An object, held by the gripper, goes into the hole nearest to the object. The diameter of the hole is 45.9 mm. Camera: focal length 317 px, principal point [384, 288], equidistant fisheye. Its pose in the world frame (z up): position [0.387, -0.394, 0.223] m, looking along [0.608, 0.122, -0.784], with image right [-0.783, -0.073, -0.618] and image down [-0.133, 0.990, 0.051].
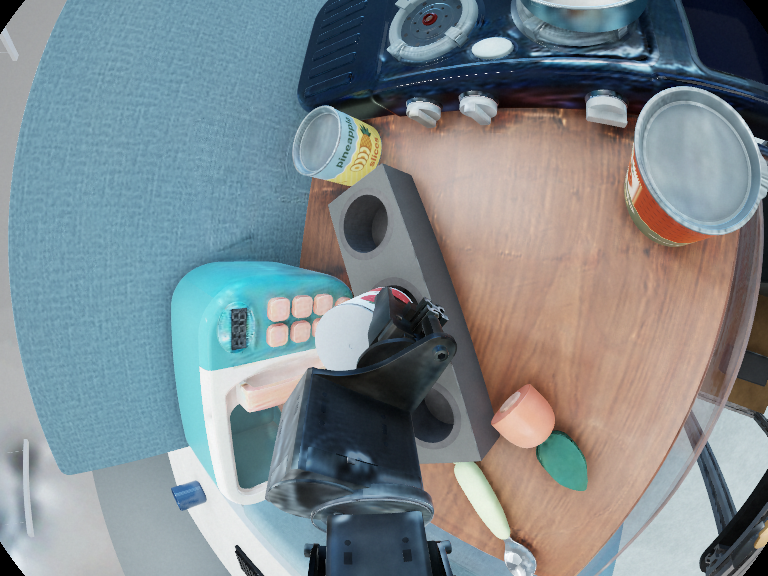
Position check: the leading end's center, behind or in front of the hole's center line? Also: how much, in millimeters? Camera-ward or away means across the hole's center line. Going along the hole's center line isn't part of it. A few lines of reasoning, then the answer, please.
Leading end at [386, 318], hole at [394, 316]
Gap along the axis ≈ 11.0 mm
Pushed straight in, it lands at [396, 316]
Its miss has a component of 2.2 px toward the viewer
Scale that way ≈ 1.11 px/mm
Offset = 2.2 / 1.11 = 2.0 mm
=> In front, 2.0 mm
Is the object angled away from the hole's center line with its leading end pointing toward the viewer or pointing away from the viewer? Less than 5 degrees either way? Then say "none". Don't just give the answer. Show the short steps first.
Leading end at [386, 318]
50 mm back along its center line: [358, 340]
If it were straight, that would be at [333, 328]
The difference has a component of 18.3 px toward the viewer
At about 1.23 px/mm, that's 18.3 / 1.23 = 14.9 mm
Its back end leans asin(14.9 / 50) = 17° that way, so its leading end points away from the viewer
=> Away
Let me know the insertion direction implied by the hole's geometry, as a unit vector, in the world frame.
[0.00, 0.00, -1.00]
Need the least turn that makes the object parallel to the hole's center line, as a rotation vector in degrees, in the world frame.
[4, 20, 0]
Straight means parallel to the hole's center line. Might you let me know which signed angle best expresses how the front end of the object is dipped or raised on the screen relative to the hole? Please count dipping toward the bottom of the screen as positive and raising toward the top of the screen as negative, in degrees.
-10°
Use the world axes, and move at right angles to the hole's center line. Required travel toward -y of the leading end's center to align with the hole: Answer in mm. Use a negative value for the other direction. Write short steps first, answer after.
Move toward the bottom of the picture ≈ 0.1 mm, along [-0.34, 0.94, 0.00]
Move away from the viewer ≈ 2.0 mm, along [0.94, 0.34, 0.00]
y: 0.1 × 0.94 + 2.0 × 0.34 = 0.8 mm
=> -0.8
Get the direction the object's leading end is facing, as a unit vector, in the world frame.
[0.34, -0.07, -0.94]
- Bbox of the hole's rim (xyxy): [370, 285, 421, 348]
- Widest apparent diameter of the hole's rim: 63 px
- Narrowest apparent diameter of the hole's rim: 50 px
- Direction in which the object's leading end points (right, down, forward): [0.32, -0.16, 0.94]
